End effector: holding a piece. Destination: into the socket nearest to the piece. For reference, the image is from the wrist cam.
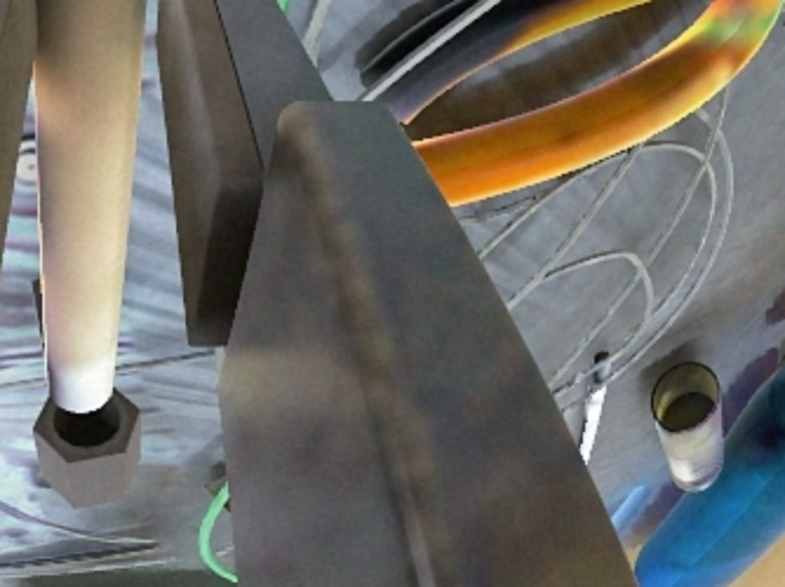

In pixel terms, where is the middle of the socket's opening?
[86, 419]
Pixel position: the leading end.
[79, 385]
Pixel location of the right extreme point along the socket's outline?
[120, 416]
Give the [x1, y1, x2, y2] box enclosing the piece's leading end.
[46, 357, 113, 414]
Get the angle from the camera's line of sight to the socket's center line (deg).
32°
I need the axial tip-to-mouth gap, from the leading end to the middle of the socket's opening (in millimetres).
11 mm
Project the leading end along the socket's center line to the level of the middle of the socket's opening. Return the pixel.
[82, 411]
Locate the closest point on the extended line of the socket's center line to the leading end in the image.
[84, 393]
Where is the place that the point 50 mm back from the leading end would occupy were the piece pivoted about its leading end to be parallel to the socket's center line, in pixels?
[64, 225]
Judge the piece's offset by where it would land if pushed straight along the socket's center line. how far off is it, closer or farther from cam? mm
farther, 2 mm
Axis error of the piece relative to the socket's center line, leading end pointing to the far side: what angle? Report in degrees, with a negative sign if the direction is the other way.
6
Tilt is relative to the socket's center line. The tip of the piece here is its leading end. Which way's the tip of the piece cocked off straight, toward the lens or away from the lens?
Away
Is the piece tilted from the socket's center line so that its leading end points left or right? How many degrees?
Left, 3°
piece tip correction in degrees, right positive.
3
